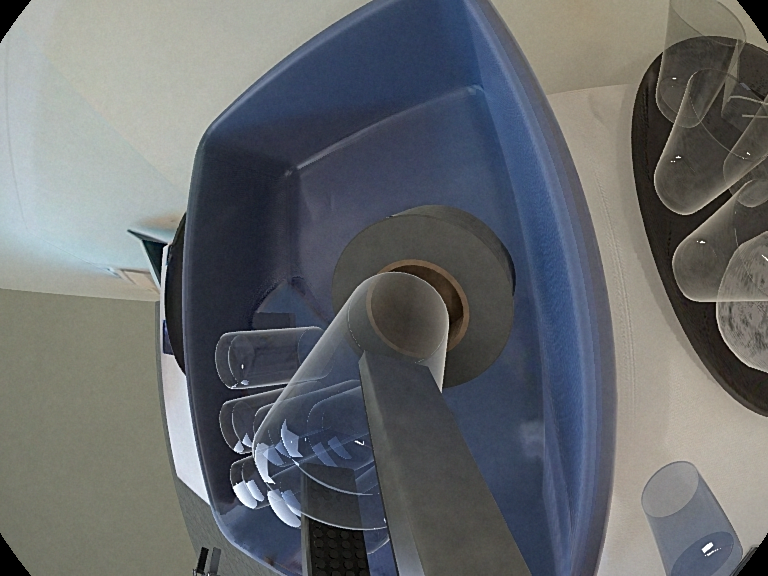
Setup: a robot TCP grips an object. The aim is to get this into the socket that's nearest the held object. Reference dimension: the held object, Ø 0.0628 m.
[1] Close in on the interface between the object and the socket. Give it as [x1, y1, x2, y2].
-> [200, 196, 580, 576]
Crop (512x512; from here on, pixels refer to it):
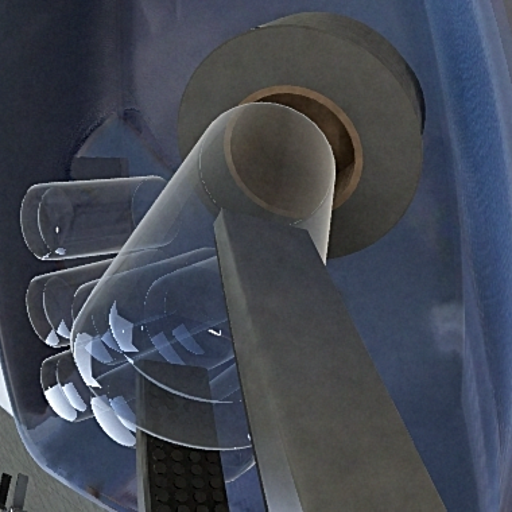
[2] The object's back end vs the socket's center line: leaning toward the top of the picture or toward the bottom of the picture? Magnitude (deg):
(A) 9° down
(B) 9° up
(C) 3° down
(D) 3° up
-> D
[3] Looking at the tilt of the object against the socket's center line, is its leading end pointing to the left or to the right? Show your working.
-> Leading end at (264, 169)
50 mm back along its center line: (242, 227)
If it were straight, that would be at (218, 229)
The difference has a component of 24.1 px to the right
At about 2.71 px/mm, that's 24.1 / 2.71 = 8.9 mm
Its back end leans asin(8.9 / 50) = 10° that way, so its leading end points to the left
So: Left
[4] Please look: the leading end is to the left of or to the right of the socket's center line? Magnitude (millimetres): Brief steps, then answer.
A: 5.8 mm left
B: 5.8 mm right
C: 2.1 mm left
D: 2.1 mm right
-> Leading end at (264, 169), socket at (290, 156)
Gap along the axis ≈ 21.3 mm
Pushed straight in, it lands at (279, 150)
Its miss has a component of 11.5 px to the left
Scale that way ≈ 1.97 px/mm
Offset = 11.5 / 1.97 = 5.8 mm
So: A
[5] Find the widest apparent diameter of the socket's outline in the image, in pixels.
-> 129
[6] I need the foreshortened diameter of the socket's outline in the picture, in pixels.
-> 113
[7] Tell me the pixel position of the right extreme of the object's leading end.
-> (334, 175)
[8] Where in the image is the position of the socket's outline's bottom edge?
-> (287, 211)
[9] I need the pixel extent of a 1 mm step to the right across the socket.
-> 2.0
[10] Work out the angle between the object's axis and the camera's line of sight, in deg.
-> 25
